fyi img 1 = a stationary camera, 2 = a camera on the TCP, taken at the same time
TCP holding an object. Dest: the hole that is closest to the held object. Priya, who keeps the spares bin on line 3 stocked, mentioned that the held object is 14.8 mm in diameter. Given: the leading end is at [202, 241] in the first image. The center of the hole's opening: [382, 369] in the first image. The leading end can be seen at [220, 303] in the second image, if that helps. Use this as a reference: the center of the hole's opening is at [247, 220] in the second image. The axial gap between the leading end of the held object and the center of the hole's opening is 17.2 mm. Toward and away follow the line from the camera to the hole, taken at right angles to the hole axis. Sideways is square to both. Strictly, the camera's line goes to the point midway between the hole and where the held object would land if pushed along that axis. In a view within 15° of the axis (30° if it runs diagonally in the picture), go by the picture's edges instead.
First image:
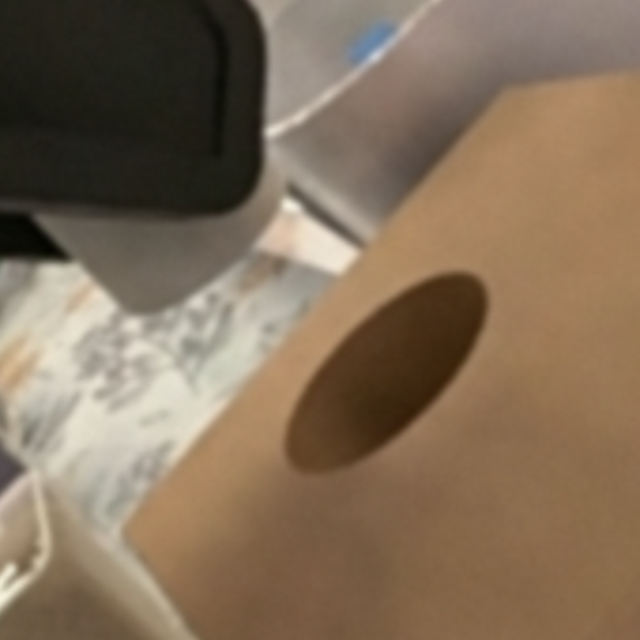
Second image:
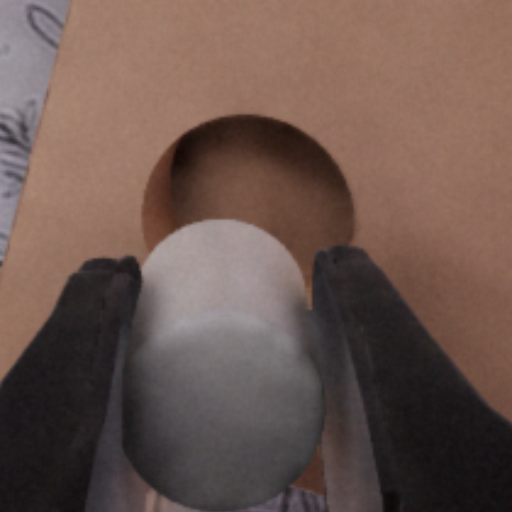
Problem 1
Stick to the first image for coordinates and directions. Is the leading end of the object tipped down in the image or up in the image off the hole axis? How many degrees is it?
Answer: 5° down
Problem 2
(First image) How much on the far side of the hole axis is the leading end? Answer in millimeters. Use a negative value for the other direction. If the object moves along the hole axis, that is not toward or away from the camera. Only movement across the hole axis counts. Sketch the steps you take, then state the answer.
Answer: The first image: leading end at [202, 241], hole at [382, 369]
The second image: leading end at [220, 303], hole at [247, 220]
Let g be the gap along the axis, d the offset away from the first image's camera, and s the offset downward in the first image
s ≈ 2.6 mm
In the first image it looks 15.1 mm out along the axis: 0.91 g + 0.41 d - 0.01 s = 15.1
In the second image it looks 1.5 mm across the axis (right is positive): -1.0 d + 0.07 s = 1.5
Solving: g = 17.2 mm, d = -1.3 mm
So: -1.3
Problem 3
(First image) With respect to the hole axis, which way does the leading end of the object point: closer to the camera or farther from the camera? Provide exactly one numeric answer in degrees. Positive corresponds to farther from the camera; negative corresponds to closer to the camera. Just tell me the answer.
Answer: 8
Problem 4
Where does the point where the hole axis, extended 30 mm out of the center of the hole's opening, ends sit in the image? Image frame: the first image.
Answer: [96, 87]
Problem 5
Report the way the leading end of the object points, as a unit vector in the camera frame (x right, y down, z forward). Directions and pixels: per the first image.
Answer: [0.59, 0.65, 0.49]
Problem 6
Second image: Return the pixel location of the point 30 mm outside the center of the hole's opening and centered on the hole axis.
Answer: [192, 314]
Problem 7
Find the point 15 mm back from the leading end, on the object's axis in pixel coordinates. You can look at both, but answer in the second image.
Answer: [220, 356]
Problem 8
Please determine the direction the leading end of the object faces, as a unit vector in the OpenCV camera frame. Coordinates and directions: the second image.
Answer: [-0.03, -0.10, 0.99]
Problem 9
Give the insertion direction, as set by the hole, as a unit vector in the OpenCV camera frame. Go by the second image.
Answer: [0.13, -0.12, 0.98]
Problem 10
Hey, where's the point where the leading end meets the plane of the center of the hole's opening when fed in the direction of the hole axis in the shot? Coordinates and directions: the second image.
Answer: [248, 250]
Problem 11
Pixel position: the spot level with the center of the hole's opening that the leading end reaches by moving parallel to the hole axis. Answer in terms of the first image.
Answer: [363, 398]
